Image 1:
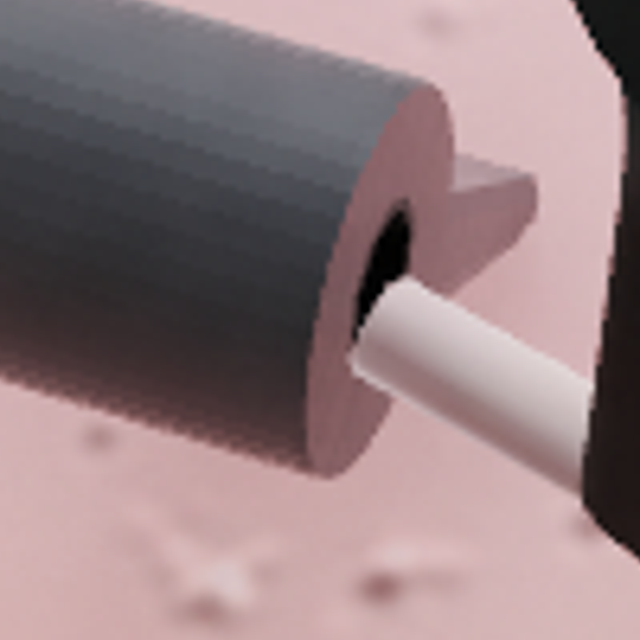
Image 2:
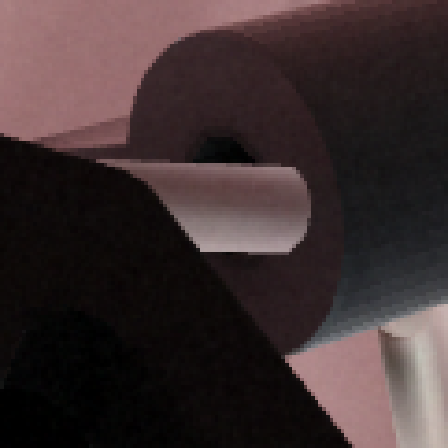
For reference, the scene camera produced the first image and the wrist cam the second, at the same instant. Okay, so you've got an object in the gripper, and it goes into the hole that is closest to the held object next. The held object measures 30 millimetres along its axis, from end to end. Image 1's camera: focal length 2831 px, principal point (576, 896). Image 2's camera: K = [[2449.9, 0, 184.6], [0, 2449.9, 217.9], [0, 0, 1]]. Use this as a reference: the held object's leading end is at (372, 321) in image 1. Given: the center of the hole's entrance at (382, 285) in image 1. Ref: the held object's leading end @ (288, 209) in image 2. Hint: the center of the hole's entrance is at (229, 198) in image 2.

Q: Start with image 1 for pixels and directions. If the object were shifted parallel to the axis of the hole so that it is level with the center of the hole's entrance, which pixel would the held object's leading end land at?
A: (332, 309)

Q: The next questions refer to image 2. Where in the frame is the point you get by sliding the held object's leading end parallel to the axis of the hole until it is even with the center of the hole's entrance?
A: (314, 201)

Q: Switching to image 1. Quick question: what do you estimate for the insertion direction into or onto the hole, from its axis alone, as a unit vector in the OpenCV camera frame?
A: [-0.94, -0.31, 0.14]

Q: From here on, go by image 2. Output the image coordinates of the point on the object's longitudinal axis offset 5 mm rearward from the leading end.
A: (217, 207)

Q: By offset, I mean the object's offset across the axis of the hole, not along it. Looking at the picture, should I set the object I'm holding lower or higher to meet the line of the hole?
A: higher

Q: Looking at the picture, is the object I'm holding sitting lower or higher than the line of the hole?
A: lower

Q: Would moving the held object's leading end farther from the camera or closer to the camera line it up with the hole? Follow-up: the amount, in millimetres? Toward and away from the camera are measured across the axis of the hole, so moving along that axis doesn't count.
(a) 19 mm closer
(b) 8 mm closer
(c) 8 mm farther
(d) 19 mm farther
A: c

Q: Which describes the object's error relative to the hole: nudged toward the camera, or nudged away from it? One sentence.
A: It's nudged toward the camera.

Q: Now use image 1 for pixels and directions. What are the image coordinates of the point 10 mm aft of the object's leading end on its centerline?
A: (557, 426)

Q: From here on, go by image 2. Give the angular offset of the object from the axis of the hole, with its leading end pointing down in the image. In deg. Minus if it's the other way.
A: +14

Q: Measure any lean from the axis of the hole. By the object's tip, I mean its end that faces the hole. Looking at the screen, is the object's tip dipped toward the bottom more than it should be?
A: Yes
